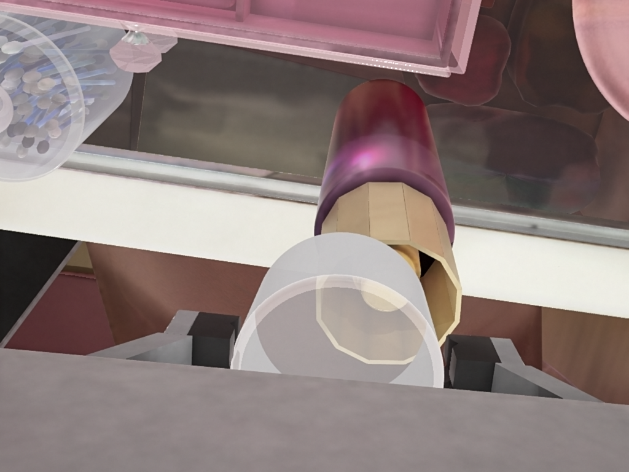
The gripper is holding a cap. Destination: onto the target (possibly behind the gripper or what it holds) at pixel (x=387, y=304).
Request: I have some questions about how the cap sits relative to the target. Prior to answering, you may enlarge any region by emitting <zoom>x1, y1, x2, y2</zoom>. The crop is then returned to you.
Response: <zoom>160, 82, 550, 472</zoom>
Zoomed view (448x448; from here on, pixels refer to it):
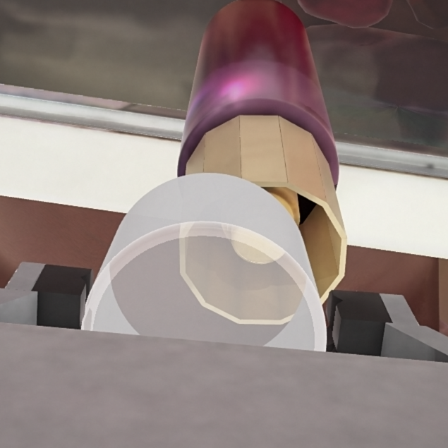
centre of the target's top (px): [261, 256]
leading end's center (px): [208, 269]
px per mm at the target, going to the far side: 3.4
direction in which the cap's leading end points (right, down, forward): [0.04, -0.21, 0.98]
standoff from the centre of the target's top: 6.7 mm
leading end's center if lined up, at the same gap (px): [262, 270]
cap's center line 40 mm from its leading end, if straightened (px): [204, 373]
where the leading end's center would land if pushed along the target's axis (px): [208, 255]
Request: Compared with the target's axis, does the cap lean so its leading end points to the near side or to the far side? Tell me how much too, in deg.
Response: far side, 14°
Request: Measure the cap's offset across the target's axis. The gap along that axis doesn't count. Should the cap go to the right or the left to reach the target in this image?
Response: The right
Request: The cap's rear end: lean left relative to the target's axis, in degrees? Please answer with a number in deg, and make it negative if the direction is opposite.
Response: -1
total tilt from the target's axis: 14°
